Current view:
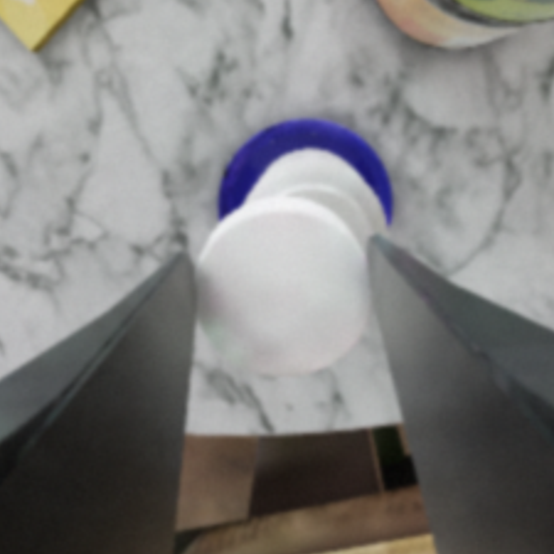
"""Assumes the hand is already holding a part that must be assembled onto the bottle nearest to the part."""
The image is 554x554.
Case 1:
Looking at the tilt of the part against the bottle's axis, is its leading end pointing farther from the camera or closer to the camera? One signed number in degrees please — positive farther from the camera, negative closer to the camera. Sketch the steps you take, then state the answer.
If it were straight, the part would be seen about 19° from end-on
It's seen about 22° from end-on
Its rear end leans 22 - 19 = 3° farther from the camera, so its leading end points closer to the camera
Final answer: -3
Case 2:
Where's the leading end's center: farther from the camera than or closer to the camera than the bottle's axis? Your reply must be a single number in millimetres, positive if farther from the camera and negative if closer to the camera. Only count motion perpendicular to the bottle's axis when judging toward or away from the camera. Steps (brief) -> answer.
Leading end at [282, 277], bottle at [311, 253]
Gap along the axis ≈ 16.5 mm
Pushed straight on, it lands at [284, 260]
Its miss has a component of 7.9 px farther from the camera
Scale that way ≈ 3.07 px/mm
Offset = 7.9 / 3.07 = 2.6 mm
Final answer: 2.6
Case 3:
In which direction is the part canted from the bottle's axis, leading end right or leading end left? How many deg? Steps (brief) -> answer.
Leading end at [282, 277]
10 mm back along its center line: [283, 291]
If it were straight, that would be at [280, 289]
The difference has a component of 2.5 px right
At about 3.81 px/mm, that's 2.5 / 3.81 = 0.7 mm
Its rear end leans asin(0.7 / 10) = 4° that way, so its leading end points left
Final answer: 4° left
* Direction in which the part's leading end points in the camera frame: [0.02, -0.31, 0.95]
